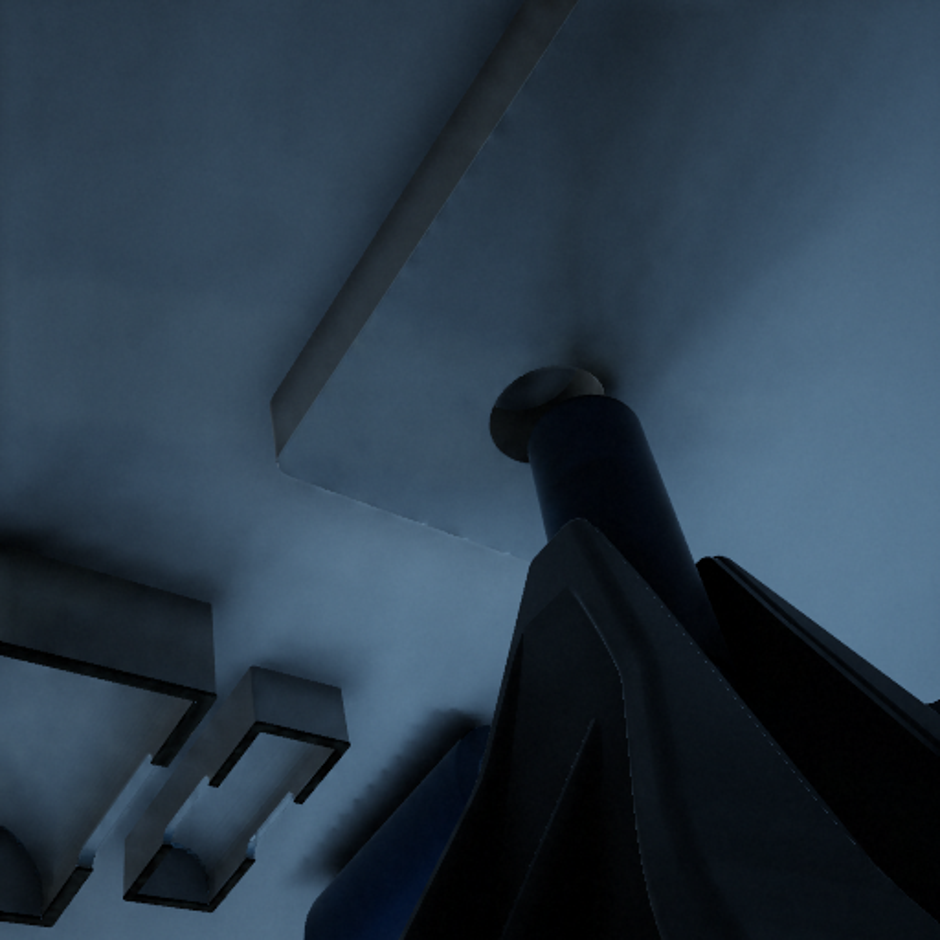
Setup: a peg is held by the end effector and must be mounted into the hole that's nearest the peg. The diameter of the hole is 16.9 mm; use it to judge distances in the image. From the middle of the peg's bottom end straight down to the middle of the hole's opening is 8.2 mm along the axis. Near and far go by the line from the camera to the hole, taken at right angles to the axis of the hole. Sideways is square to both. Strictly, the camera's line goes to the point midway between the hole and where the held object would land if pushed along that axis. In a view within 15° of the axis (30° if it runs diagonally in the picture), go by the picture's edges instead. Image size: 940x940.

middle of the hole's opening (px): [548, 416]
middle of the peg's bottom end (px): [585, 442]
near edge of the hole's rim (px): [528, 373]
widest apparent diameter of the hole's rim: 120 px
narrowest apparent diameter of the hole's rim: 92 px
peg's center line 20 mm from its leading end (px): [612, 531]
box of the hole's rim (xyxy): [490, 366, 606, 463]
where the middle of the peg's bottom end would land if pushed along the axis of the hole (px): [568, 407]
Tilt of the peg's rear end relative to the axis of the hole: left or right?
left
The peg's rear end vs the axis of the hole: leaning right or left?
left
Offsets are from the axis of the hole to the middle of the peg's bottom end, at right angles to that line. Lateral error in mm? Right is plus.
3.1 mm
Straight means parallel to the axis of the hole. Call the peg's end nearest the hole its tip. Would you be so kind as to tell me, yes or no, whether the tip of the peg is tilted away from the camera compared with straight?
Yes
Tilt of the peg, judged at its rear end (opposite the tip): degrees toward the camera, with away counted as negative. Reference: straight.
8°
